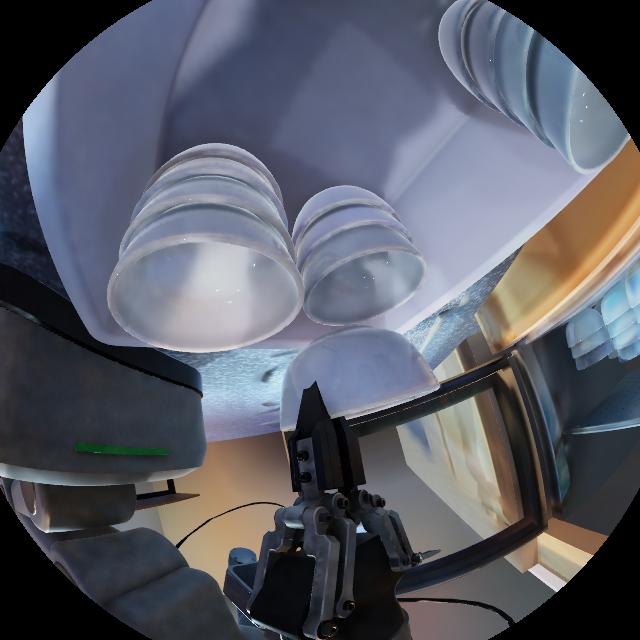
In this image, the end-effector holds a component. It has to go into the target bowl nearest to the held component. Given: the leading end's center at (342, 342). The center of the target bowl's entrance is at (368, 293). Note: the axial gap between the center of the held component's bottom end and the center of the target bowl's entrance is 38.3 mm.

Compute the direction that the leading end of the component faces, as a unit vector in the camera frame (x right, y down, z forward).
[-0.22, -0.88, 0.42]
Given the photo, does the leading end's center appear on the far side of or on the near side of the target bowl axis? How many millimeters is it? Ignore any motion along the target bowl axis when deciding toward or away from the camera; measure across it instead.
11.8 mm to the near side
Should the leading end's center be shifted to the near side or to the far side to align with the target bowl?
far side
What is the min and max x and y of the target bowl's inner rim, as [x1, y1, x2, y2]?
[307, 251, 424, 324]
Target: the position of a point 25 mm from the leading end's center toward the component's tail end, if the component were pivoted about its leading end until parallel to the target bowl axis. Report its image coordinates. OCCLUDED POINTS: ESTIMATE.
(351, 373)
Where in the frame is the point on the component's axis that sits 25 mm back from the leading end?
(351, 373)
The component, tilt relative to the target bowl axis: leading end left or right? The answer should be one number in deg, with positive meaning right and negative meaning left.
1
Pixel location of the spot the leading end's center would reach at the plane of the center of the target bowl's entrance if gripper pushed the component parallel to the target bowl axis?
(330, 299)
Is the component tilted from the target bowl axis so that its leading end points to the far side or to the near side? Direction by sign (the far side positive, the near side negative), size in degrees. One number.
-1
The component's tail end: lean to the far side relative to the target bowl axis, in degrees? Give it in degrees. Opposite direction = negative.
1
